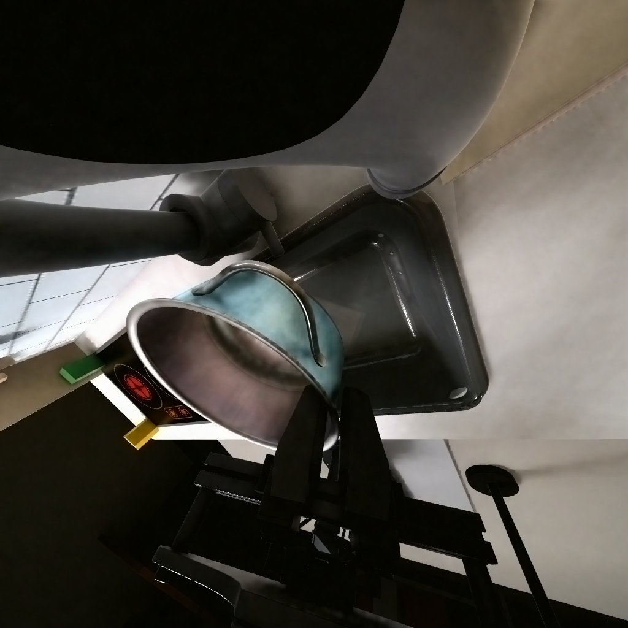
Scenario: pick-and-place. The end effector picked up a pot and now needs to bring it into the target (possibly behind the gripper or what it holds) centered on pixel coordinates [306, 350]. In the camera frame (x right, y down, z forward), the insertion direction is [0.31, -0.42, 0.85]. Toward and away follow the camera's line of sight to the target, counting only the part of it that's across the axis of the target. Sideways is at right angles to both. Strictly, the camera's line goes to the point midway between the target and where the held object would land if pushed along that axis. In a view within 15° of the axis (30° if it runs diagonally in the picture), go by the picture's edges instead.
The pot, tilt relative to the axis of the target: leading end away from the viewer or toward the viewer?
Toward
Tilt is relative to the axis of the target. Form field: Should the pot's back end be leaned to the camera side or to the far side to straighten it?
The back end should be leaned 7° to the camera side.
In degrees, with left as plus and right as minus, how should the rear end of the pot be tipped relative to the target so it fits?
+5°
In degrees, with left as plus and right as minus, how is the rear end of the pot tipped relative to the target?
-5°
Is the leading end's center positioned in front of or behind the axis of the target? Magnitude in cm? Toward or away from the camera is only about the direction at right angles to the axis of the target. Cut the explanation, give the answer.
In front, 1.40 cm
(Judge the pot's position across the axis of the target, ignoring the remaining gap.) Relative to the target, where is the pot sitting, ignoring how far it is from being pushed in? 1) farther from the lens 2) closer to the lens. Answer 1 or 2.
2
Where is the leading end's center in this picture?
[274, 334]
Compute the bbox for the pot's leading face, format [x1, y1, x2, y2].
[219, 276, 334, 375]
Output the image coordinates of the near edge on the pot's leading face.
[300, 291]
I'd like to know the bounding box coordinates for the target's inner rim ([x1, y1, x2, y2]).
[183, 170, 482, 420]
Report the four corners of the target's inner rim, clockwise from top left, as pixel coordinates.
[183, 311], [408, 170], [482, 407], [266, 420]
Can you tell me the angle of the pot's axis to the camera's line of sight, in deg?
51°
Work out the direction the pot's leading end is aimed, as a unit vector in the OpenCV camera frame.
[0.30, -0.56, 0.77]
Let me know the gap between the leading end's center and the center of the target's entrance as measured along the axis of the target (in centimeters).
2.23 cm
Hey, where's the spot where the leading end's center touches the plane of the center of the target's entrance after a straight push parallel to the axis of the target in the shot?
[287, 321]
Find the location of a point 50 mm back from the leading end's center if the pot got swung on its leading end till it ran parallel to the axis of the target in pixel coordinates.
[228, 383]
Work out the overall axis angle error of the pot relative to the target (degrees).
9°
